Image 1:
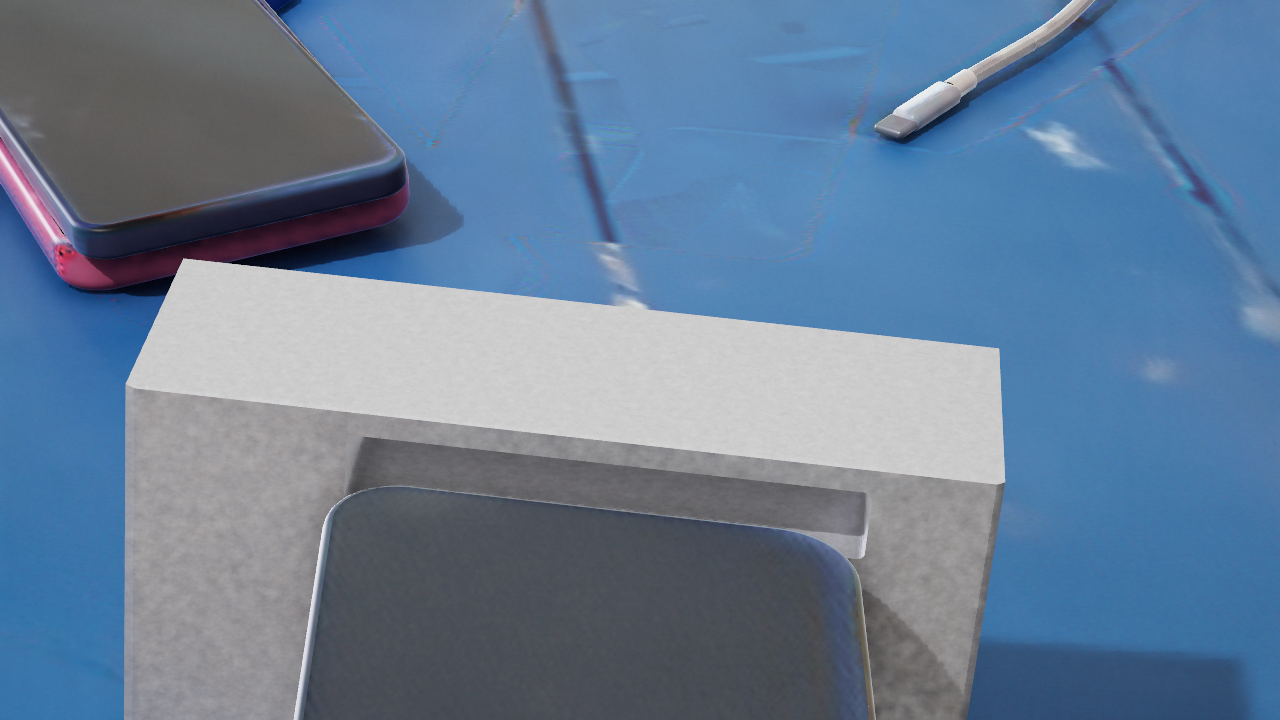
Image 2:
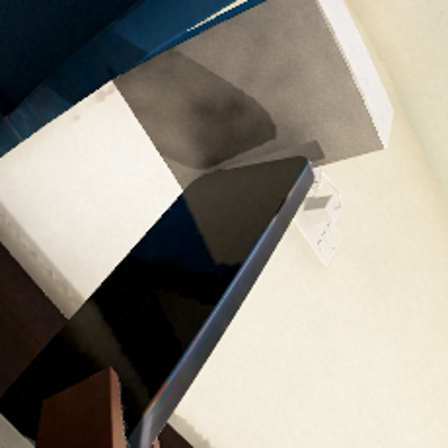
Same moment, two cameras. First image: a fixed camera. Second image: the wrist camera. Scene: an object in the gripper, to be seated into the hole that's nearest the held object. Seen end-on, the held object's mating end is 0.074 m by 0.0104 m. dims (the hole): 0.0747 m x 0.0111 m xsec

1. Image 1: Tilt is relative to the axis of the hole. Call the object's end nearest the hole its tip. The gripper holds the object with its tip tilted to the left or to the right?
The tip is tilted to the left.
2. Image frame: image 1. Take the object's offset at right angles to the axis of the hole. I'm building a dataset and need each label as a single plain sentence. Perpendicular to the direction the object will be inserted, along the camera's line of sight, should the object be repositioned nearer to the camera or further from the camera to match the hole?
It should be repositioned nearer to the camera.
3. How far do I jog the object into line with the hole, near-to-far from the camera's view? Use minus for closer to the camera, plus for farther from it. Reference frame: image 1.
-1.6 mm
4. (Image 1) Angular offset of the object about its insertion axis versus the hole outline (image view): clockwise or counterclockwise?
clockwise
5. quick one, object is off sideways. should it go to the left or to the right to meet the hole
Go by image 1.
to the right
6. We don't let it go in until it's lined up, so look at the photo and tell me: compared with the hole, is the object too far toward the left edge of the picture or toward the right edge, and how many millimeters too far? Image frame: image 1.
Toward the left edge, 1.3 mm
